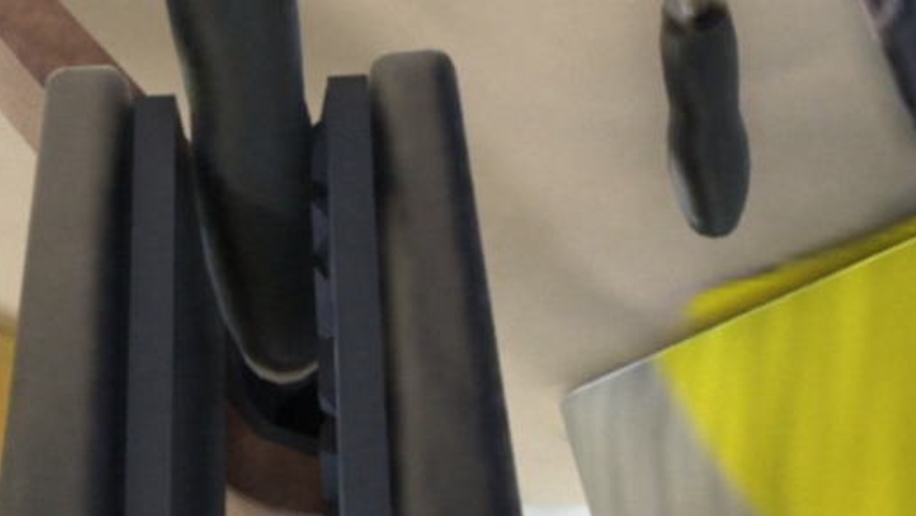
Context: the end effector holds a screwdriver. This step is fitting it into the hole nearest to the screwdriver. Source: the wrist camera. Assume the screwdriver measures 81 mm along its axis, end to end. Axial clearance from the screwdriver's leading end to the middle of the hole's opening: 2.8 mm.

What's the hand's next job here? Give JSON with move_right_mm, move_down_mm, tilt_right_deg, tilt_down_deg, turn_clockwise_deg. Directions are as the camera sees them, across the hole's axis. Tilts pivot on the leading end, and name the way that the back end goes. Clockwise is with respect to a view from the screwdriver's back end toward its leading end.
{"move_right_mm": 2.1, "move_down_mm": -0.5, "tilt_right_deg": 0, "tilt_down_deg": 12, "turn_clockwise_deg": 0}
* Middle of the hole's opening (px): (320, 347)
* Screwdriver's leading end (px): (284, 345)
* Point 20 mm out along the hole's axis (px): (304, 253)
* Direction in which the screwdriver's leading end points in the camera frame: [0.12, 0.57, 0.82]
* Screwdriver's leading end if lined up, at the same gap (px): (318, 335)
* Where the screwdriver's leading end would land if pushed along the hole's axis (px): (287, 356)
